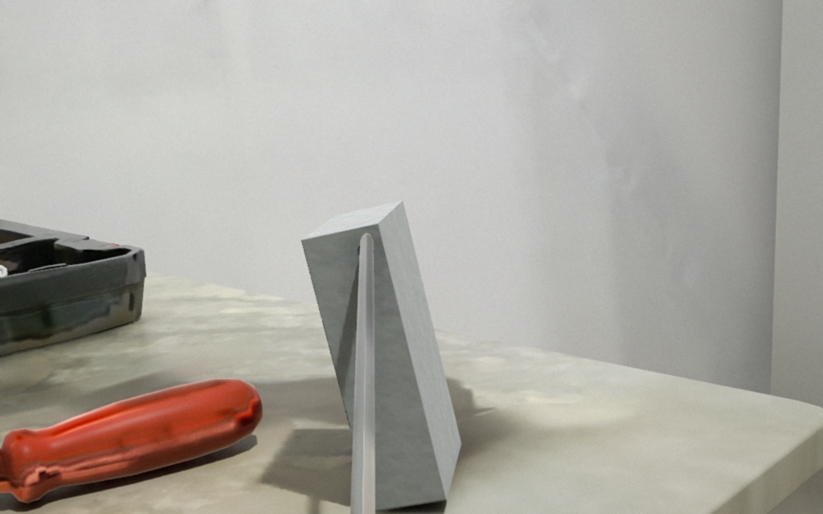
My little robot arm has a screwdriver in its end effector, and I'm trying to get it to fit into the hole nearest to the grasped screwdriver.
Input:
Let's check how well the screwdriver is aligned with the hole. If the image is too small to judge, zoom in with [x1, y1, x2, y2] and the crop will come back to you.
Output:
[310, 190, 410, 290]
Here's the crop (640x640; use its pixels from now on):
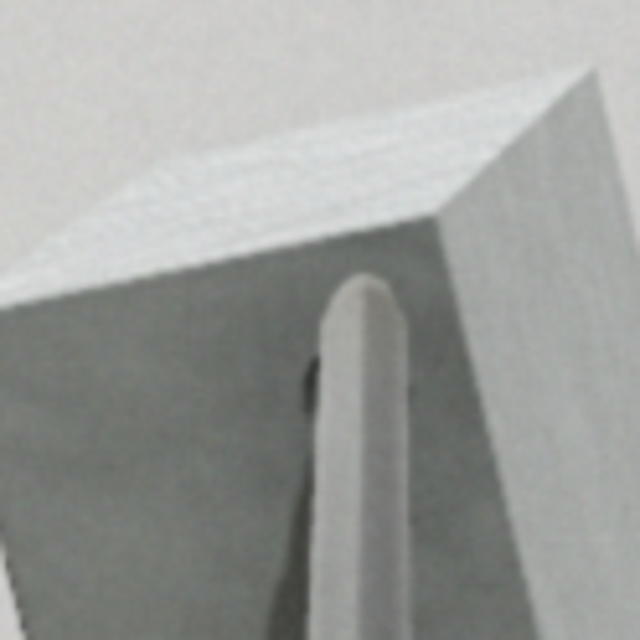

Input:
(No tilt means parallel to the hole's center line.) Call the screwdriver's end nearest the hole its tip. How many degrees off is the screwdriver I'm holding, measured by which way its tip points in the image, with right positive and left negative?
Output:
-11°

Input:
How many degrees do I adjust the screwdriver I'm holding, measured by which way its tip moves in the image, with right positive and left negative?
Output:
11°

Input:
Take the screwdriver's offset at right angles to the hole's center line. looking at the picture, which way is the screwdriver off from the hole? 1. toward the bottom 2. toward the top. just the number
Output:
2

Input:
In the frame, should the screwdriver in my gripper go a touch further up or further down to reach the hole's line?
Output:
down

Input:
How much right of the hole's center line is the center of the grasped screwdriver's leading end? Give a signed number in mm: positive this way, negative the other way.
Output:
0

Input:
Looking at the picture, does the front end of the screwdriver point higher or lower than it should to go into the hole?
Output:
higher

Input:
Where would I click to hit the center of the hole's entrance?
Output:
(356, 396)

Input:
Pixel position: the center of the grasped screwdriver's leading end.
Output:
(364, 287)

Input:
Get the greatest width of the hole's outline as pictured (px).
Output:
114 px

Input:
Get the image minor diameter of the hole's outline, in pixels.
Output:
107 px

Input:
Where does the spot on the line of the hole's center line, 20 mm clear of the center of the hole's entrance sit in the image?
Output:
(269, 484)

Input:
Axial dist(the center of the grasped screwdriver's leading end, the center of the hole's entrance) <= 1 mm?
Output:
Yes

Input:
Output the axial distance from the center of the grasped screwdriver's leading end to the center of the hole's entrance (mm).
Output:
0 mm

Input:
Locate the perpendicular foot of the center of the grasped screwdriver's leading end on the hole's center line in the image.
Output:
(355, 397)

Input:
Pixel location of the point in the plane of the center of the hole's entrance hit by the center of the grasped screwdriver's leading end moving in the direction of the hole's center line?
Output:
(365, 286)

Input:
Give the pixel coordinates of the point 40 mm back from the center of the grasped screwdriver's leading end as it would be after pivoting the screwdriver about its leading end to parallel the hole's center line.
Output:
(178, 460)
